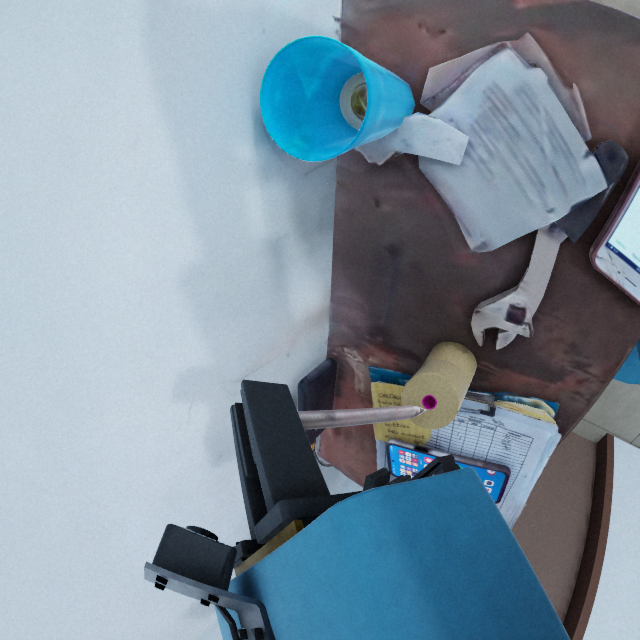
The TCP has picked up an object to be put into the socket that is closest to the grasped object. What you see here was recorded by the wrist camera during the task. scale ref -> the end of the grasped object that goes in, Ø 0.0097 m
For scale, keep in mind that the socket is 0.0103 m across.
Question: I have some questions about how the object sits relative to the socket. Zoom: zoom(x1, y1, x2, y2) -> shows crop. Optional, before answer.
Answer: zoom(370, 370, 470, 470)
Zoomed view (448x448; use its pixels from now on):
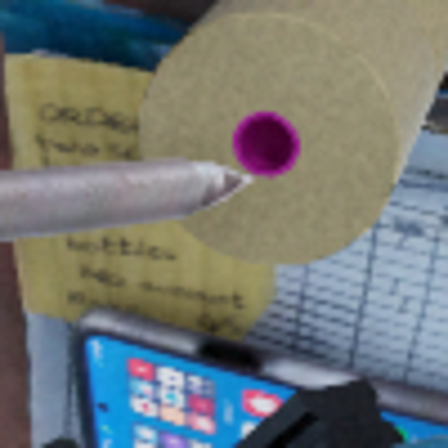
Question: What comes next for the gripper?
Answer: Swing the object's back end 20.5 deg right and 14.3 deg toward the bottom of the picture, pivoting on its leading end. Move the object 0.17 cm left and 0.07 cm toward the bottom of the picture. Then push it straight in.
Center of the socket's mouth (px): (266, 144)
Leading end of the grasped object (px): (250, 179)
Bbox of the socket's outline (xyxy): [238, 117, 293, 171]
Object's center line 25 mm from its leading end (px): (161, 189)
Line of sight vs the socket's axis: 26.7 deg
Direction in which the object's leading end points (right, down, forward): [0.79, 0.14, 0.59]
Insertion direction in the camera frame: [0.55, -0.15, 0.82]
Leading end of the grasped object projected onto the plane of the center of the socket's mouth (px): (275, 142)
